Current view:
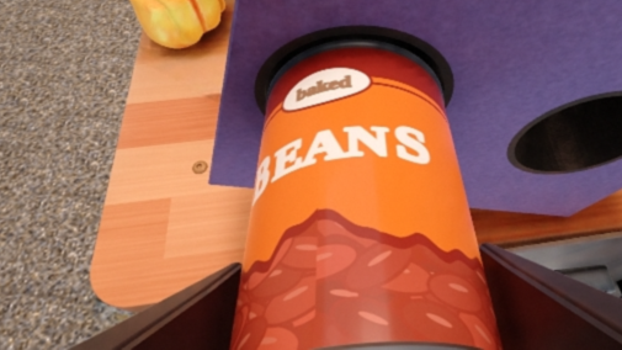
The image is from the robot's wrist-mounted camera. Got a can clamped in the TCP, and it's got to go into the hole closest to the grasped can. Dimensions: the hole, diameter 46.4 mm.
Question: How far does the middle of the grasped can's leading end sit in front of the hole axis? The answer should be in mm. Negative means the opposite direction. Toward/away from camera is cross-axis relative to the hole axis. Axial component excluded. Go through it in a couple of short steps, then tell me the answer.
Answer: Leading end at (356, 110), hole at (356, 98)
Gap along the axis ≈ 4.0 mm
Pushed straight in, it lands at (355, 97)
Its miss has a component of 0.7 px toward the viewer
Scale that way ≈ 2.3 px/mm
Offset = 0.7 / 2.3 = 0.3 mm
=> 0.3
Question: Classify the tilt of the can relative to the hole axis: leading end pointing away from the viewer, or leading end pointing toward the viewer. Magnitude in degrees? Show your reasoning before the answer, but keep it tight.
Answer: If it were straight, the can would be seen about 55° from end-on
It's seen about 45° from end-on
Its rear end leans 55 - 45 = 10° toward the viewer, so its leading end points away from the viewer
=> 10° away
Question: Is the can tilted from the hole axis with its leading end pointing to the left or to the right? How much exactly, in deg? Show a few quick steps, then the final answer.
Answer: Leading end at (356, 110)
50 mm back along its center line: (364, 308)
If it were straight, that would be at (367, 320)
The difference has a component of 2.2 px to the left
At about 5.37 px/mm, that's 2.2 / 5.37 = 0.4 mm
Its rear end leans asin(0.4 / 50) = 0° that way
=> 0°
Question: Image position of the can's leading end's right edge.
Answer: (442, 105)
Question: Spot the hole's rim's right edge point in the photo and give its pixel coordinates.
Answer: (443, 93)
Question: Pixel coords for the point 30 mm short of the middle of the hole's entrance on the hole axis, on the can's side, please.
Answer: (362, 205)
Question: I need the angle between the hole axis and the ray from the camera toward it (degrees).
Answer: 53
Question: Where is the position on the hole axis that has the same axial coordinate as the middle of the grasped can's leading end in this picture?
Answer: (356, 110)
